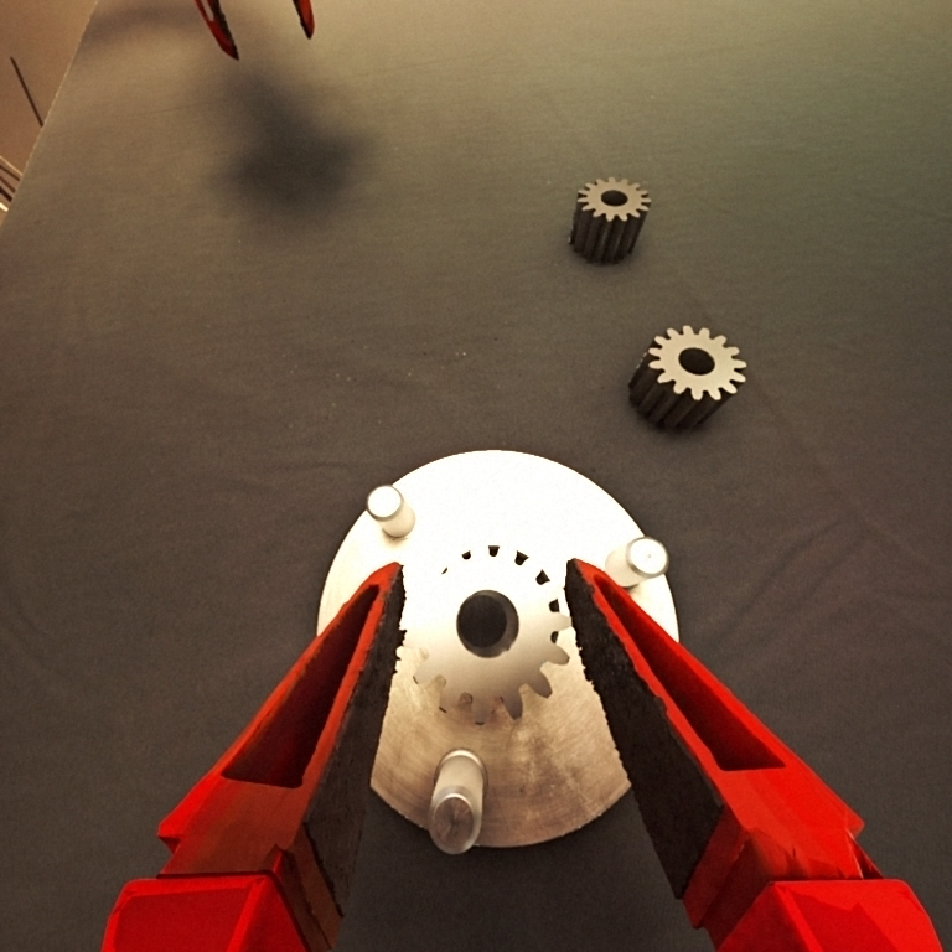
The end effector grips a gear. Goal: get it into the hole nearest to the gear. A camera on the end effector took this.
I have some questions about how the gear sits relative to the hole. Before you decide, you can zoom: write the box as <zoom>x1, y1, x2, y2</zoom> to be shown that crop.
<zoom>350, 410, 680, 740</zoom>
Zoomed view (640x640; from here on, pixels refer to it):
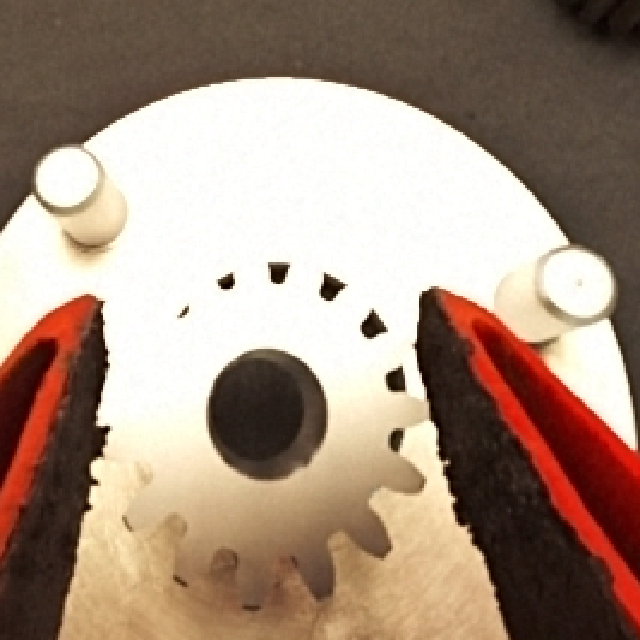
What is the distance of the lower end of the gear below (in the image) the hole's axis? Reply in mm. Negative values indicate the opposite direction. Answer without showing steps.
3.9
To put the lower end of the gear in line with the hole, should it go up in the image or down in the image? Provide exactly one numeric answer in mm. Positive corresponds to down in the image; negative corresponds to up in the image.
-3.9
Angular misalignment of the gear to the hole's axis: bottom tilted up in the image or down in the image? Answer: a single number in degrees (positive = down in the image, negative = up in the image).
-1
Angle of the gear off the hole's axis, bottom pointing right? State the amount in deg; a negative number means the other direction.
-4
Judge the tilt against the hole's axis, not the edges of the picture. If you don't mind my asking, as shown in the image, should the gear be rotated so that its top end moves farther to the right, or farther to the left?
Its top end should move 4° farther to the left.
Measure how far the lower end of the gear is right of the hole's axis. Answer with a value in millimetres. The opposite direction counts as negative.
-4.0
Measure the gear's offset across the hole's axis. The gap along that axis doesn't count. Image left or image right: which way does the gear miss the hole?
Image left
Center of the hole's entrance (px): x=279, y=388
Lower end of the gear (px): x=257, y=408
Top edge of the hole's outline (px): x=277, y=261
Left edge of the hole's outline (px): x=153, y=388
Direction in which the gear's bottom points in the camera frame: [-0.03, 0.37, 0.93]
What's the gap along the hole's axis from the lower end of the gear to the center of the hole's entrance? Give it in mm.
Hard to tell from nearly end-on: probably 21 to 36 mm. A side view would help.
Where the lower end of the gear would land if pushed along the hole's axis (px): x=259, y=409
